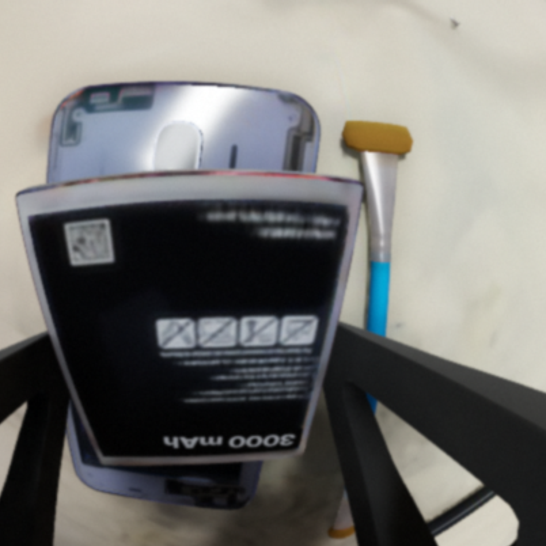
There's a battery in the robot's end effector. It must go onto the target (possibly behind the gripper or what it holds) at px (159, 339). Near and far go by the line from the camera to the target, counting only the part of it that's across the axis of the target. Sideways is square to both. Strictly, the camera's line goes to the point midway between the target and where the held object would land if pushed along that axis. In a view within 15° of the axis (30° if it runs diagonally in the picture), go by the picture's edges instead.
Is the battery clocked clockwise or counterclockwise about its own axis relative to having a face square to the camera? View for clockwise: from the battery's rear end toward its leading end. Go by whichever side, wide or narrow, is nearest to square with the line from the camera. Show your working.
Across its leading end, its midline runs from (65, 354) to (324, 344)
Square to the camera, that would run from (63, 349) to (323, 349)
So it's rolled about 3° counterclockwise
Answer: Counterclockwise
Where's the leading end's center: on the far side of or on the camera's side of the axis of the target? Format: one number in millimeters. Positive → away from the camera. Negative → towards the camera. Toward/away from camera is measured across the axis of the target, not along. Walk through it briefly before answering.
Leading end at (193, 349), target at (159, 339)
Gap along the axis ≈ 23.8 mm
Pushed straight on, it lands at (203, 315)
Its miss has a component of 39.8 px towards the camera
Scale that way ≈ 3.08 px/mm
Offset = 39.8 / 3.08 = 12.9 mm
Answer: -12.9
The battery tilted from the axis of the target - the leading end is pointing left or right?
Left
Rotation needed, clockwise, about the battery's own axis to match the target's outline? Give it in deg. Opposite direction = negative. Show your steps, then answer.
Across its leading end, its midline runs from (65, 354) to (324, 344)
Matched to the target, that would run from (62, 344) to (321, 354)
So it's rolled about 5° counterclockwise
Answer: 5
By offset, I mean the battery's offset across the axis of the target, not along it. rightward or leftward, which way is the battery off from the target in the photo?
rightward
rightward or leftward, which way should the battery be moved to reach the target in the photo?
leftward
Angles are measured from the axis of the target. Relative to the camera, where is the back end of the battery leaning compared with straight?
Away from the camera
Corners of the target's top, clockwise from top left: (54, 88), (326, 96), (252, 512), (77, 487)
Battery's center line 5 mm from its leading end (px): (193, 363)
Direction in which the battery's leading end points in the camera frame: [-0.10, -0.60, 0.79]
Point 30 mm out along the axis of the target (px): (131, 390)
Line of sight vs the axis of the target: 26 deg
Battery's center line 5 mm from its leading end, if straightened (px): (190, 359)
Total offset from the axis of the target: 15.9 mm
